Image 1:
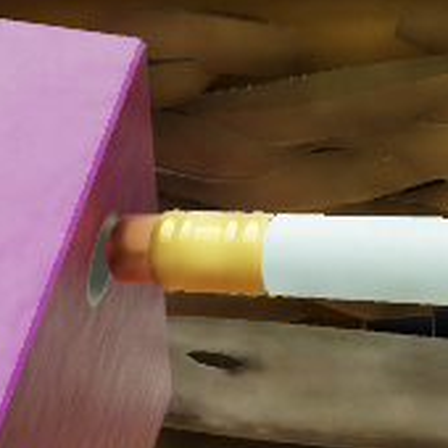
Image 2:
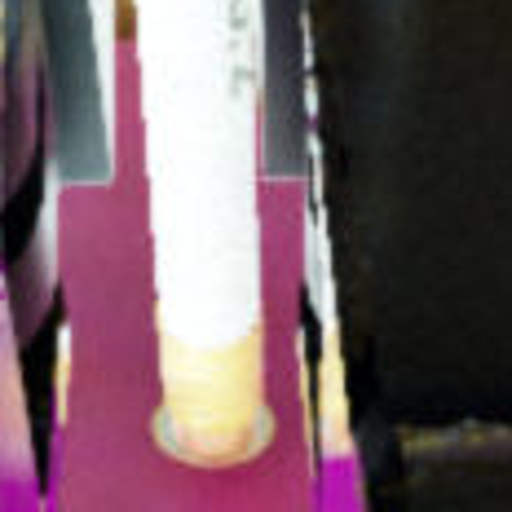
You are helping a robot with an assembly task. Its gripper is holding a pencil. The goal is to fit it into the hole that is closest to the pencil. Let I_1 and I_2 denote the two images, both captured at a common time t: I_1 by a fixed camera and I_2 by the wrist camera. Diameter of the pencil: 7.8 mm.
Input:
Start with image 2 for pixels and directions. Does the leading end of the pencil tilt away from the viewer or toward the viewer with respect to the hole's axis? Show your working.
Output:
Leading end at (215, 433)
30 mm back along its center line: (202, 181)
If it were straight, that would be at (206, 108)
The difference has a component of 60.0 px toward the viewer
At about 7.62 px/mm, that's 60.0 / 7.62 = 7.9 mm
Its tail end leans asin(7.9 / 30) = 15° that way, so its leading end points away from the viewer
Answer: Away
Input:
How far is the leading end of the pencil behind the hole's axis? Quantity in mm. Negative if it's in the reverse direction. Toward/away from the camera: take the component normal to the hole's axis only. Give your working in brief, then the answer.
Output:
Image 2: leading end at (215, 433), hole at (213, 424)
Image 1: leading end at (116, 248), hole at (103, 260)
Let g be the gap along the axis, d the offset away from image 2's camera, and s the offset to the right in image 2
s ≈ 0.2 mm
In image 2 it looks -0.7 mm out along the axis: 0.76 g + 0.64 d = -0.7
In image 1 it looks 1.1 mm out along the axis: 0.97 g + 0.19 d - 0.11 s = 1.1
Solving: g = 1.8 mm, d = -3.2 mm
Answer: -3.2
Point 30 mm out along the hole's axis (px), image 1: (411, 323)
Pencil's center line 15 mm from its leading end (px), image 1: (264, 254)
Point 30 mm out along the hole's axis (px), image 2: (204, 106)
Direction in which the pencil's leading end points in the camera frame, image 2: [0.05, 0.76, 0.65]
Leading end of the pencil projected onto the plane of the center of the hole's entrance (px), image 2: (216, 450)
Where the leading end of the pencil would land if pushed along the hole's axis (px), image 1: (100, 245)
